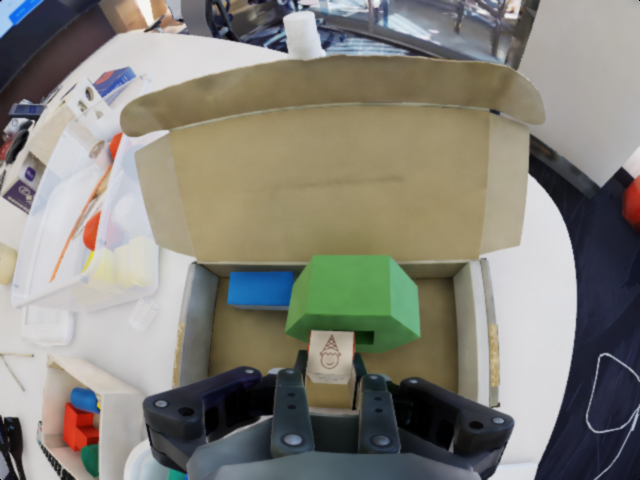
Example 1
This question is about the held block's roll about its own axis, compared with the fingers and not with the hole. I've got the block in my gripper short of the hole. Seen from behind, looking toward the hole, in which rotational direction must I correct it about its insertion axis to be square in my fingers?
Clockwise
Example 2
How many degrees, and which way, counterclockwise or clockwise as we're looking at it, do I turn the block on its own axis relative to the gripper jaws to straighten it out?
9 degrees clockwise
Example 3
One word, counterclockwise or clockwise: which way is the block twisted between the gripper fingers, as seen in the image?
counterclockwise
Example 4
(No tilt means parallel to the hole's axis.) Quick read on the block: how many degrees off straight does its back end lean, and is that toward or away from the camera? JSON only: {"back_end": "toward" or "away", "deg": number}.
{"back_end": "toward", "deg": 4}
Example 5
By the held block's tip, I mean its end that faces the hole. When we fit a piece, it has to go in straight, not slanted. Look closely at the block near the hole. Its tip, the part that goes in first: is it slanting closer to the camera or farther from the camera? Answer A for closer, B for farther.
B
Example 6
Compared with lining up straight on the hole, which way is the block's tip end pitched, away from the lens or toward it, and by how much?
Away from the lens, 4°
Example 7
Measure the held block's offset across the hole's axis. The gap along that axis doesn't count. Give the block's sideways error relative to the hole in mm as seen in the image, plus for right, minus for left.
-11.2 mm
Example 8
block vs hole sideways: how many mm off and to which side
11.2 mm, left
